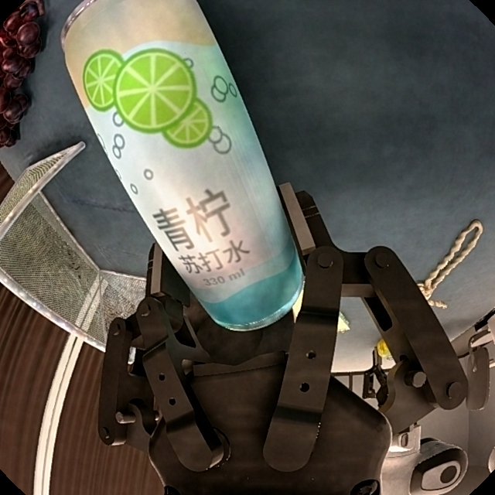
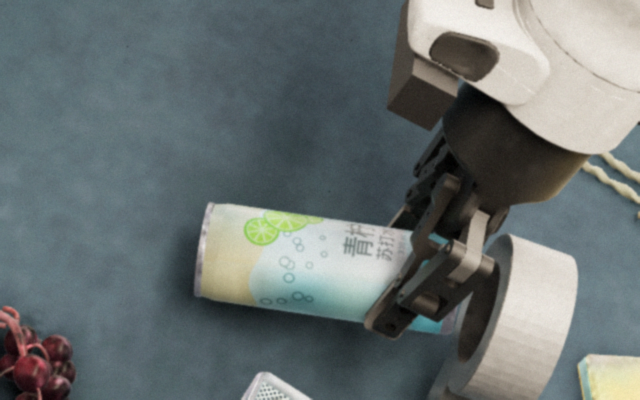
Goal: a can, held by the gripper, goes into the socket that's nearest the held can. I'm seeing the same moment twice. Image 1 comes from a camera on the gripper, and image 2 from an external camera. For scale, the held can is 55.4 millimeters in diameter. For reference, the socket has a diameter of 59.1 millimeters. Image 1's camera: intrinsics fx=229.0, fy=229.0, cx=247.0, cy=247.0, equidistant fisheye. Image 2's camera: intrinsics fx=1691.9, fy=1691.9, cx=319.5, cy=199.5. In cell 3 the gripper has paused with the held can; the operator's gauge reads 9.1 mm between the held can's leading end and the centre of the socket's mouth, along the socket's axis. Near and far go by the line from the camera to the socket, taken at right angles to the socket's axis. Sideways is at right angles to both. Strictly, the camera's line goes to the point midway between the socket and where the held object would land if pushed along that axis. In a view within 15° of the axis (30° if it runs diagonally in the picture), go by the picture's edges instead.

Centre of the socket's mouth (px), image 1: (214, 328)
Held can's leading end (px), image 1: (254, 289)
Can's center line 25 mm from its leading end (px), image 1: (237, 255)
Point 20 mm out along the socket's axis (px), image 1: (197, 314)
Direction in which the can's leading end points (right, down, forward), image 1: [0.36, 0.78, 0.52]
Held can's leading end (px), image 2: (457, 287)
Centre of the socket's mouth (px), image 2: (478, 312)
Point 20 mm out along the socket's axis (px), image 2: (444, 300)
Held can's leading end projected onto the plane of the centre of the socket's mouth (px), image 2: (472, 292)
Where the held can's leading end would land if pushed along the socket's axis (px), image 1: (259, 297)
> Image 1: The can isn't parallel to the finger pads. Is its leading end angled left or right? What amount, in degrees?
1° right
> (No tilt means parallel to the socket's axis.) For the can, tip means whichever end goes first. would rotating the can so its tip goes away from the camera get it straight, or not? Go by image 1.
yes
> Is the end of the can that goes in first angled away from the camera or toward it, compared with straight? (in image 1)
toward
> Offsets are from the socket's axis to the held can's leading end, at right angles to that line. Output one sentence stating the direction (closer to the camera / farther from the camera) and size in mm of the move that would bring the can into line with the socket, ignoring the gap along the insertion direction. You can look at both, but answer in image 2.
Move it 30.3 mm closer to the camera.
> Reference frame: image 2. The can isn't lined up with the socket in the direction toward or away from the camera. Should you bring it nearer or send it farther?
Nearer
